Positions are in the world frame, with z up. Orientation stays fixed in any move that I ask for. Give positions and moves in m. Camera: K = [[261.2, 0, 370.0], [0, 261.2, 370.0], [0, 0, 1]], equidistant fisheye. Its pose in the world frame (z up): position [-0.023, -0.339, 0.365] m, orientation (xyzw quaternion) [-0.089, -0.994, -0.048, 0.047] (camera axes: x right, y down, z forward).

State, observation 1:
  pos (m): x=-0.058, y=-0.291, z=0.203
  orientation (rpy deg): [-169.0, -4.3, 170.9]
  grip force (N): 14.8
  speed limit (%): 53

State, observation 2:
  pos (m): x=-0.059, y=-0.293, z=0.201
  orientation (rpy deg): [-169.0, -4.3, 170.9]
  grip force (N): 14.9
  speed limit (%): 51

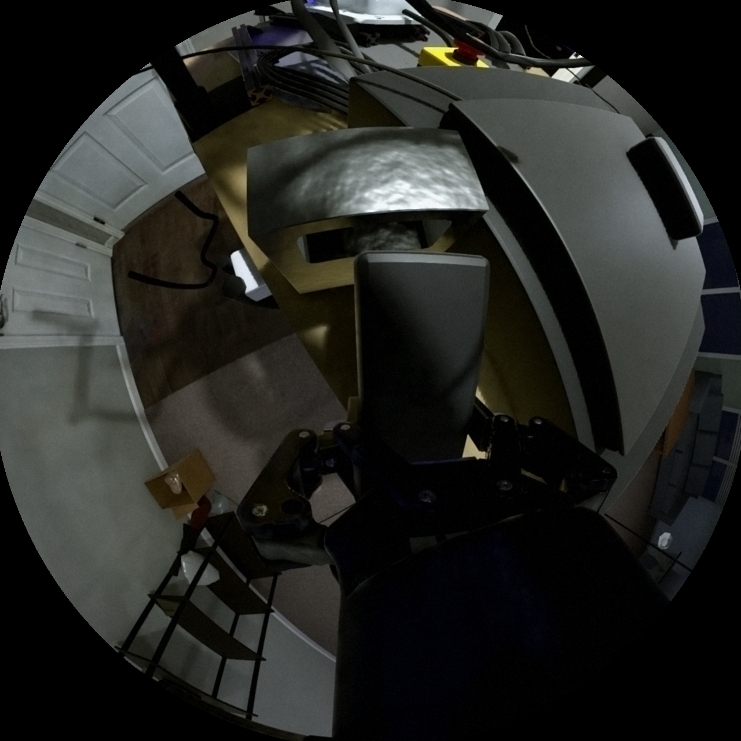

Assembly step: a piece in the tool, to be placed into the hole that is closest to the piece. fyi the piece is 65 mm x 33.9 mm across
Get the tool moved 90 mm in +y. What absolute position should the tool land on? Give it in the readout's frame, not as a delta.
x=-0.059, y=-0.203, z=0.201
